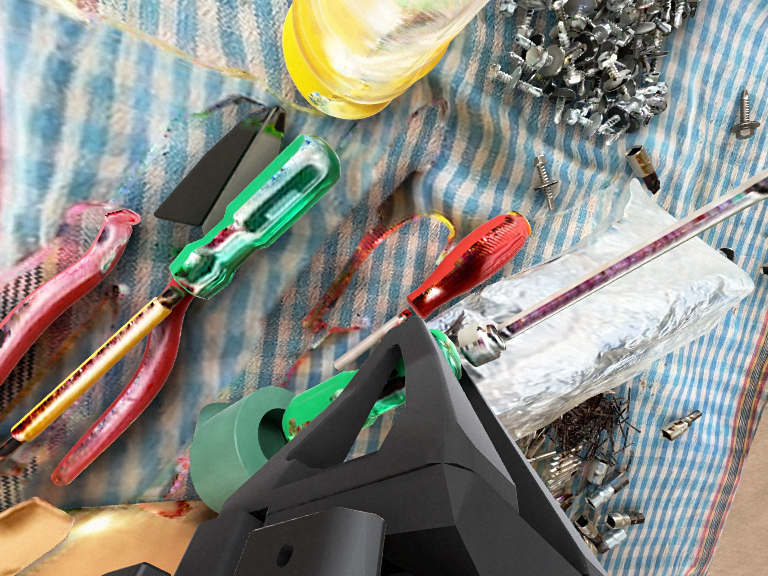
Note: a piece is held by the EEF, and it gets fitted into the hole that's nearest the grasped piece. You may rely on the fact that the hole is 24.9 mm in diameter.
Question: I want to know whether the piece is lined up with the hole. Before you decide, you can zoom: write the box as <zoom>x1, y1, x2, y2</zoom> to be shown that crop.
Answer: <zoom>220, 310, 440, 530</zoom>
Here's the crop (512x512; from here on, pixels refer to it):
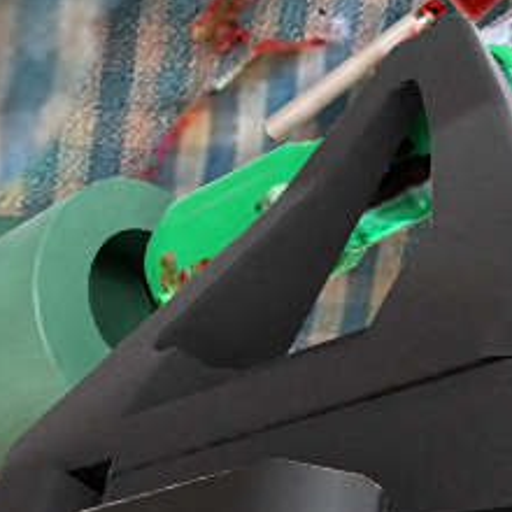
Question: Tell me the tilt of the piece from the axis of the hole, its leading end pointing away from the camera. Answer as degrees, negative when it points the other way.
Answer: 1
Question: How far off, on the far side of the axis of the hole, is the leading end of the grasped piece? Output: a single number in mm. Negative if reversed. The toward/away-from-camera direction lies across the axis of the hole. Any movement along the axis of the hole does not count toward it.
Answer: 5.6
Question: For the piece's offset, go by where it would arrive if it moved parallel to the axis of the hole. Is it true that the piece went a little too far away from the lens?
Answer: Yes
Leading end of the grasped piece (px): (181, 275)
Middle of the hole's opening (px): (146, 296)
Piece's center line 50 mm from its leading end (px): (388, 166)
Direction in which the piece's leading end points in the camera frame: [-0.75, 0.50, 0.43]
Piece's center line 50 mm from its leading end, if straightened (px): (392, 166)
